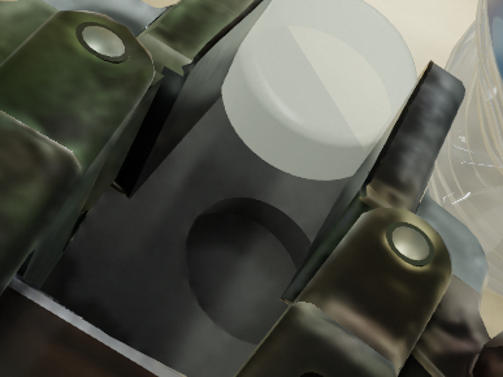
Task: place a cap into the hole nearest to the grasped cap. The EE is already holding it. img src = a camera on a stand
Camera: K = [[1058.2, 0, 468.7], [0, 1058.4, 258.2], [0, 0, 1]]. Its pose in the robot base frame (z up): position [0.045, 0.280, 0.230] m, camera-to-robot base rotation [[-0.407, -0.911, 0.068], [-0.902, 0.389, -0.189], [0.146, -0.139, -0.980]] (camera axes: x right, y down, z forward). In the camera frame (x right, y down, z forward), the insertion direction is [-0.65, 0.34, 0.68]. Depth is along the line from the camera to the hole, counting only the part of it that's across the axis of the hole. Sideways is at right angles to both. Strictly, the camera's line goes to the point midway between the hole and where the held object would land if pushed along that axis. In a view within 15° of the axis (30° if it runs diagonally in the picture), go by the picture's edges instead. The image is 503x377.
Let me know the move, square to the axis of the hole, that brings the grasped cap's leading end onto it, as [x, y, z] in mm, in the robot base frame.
[-15.4, -3.8, -2.8]
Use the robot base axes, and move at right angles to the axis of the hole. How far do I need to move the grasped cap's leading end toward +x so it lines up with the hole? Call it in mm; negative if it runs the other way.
-15.4
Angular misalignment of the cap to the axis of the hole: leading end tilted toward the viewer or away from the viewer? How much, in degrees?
away, 11 degrees
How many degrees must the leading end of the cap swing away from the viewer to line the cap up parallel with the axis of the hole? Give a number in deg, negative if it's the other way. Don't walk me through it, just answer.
-11
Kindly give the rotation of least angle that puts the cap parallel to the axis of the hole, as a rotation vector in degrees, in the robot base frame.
[13, -6, -4]
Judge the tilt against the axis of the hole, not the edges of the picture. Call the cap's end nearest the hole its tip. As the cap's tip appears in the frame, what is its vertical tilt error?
Tip tilted down
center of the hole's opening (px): (256, 270)
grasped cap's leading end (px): (309, 101)
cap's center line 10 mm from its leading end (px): (332, 63)
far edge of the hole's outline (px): (304, 232)
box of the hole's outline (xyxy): [184, 197, 323, 345]
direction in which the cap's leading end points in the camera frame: [-0.43, 0.39, 0.82]
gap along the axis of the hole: 33.9 mm
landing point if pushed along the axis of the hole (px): (197, 191)
